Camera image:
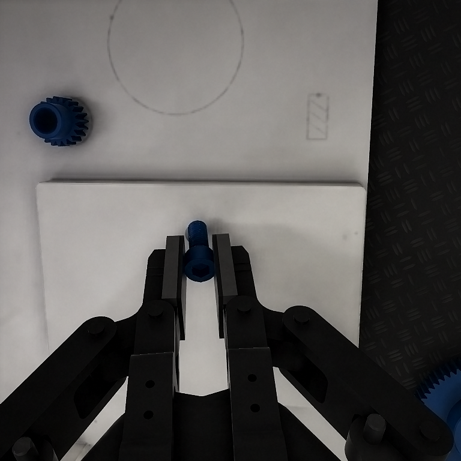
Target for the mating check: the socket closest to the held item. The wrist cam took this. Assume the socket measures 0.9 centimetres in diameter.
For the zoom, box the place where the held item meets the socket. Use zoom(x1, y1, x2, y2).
zoom(140, 180, 240, 280)
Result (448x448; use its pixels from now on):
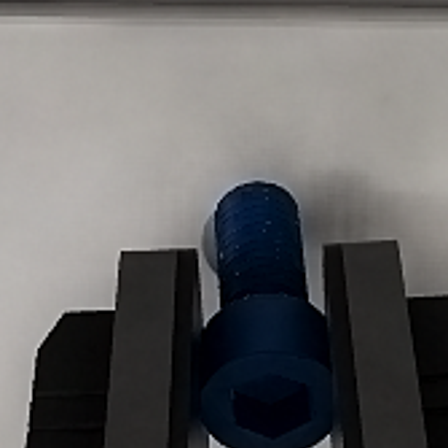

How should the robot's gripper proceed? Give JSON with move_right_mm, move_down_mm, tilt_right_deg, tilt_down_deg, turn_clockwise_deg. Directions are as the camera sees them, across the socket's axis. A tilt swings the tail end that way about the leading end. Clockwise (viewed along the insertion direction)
{"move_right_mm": -2.3, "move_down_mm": 4.4, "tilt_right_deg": -12, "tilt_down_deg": -26, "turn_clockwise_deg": 0}
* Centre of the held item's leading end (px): (256, 212)
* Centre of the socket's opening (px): (246, 243)
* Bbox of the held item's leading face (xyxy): [213, 177, 298, 246]
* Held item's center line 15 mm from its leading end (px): (263, 308)
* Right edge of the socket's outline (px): (290, 244)
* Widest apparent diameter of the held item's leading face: 85 px
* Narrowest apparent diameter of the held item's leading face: 68 px
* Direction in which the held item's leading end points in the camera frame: [-0.10, -0.60, 0.80]
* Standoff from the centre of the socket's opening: 6.6 mm
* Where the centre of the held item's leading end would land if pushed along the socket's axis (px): (268, 200)
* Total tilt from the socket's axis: 29 degrees
